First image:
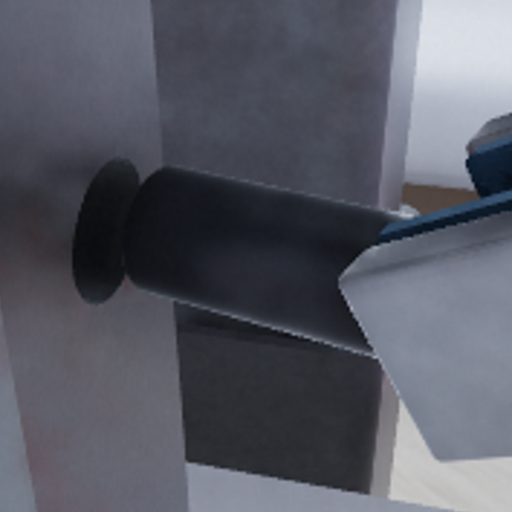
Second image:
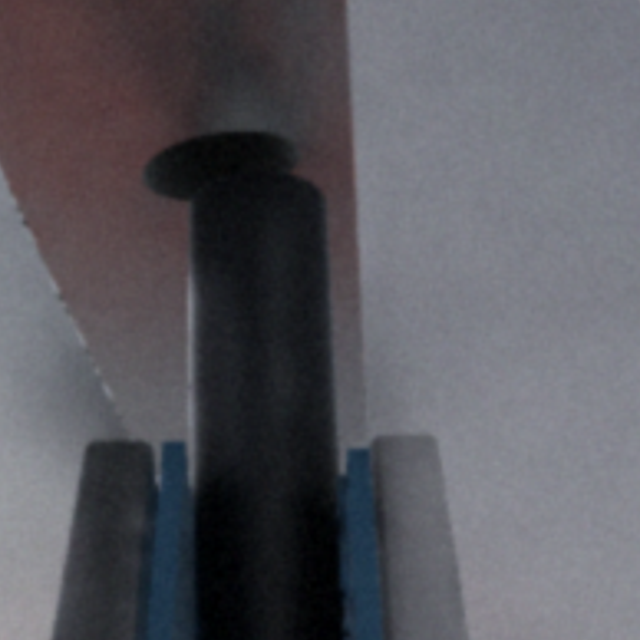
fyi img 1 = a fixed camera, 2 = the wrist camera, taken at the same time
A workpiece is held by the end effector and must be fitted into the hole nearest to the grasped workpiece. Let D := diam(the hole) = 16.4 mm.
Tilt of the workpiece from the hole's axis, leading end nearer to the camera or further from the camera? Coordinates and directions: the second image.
Further
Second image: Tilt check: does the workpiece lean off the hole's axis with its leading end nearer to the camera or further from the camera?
Further
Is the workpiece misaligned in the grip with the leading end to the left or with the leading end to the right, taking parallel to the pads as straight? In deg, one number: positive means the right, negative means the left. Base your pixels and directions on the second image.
-1
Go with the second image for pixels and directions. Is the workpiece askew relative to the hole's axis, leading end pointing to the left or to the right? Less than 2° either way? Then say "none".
Right
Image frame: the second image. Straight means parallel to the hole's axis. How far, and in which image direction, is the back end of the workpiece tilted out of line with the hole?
8° to the left
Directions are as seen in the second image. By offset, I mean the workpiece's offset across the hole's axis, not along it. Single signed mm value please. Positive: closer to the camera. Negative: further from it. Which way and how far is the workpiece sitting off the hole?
-0.6
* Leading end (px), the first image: [146, 225]
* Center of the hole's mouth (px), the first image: [108, 231]
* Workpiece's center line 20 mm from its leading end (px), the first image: [309, 266]
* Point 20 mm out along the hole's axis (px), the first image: [282, 268]
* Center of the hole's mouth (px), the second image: [221, 167]
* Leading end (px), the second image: [257, 189]
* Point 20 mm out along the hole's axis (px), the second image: [252, 344]
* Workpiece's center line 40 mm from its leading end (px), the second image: [269, 559]
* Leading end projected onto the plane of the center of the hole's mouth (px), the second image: [253, 164]
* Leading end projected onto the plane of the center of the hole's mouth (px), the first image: [123, 220]
